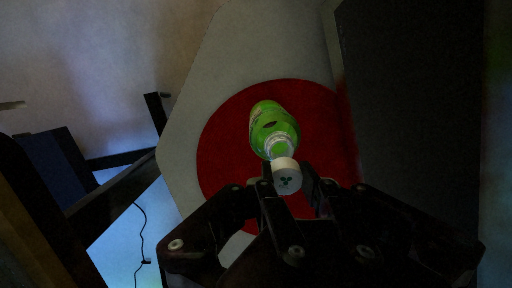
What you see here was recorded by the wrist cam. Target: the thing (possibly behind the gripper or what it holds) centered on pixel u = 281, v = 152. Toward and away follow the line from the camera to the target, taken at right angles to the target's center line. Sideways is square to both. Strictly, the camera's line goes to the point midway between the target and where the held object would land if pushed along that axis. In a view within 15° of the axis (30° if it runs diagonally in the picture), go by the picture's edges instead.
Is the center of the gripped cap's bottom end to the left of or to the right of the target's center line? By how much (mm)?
Left, 4.5 mm
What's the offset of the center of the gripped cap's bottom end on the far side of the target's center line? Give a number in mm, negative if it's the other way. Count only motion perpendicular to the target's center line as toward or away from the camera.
+9.1
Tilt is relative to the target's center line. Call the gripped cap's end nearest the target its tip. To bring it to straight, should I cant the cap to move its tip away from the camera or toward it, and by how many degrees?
Tip away from the camera, 9°
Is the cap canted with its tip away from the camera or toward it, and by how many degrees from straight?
Tip toward the camera, 9°
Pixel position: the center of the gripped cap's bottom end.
(282, 170)
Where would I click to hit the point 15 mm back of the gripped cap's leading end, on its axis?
(285, 180)
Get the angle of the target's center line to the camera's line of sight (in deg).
22 degrees
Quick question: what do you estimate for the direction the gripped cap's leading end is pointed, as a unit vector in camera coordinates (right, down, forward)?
[-0.02, -0.47, 0.88]
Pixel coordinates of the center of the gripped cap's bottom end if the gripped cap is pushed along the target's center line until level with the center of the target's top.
(280, 161)
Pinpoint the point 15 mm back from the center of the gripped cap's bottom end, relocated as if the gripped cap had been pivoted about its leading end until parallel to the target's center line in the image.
(285, 177)
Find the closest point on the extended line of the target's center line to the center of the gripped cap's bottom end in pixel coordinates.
(284, 159)
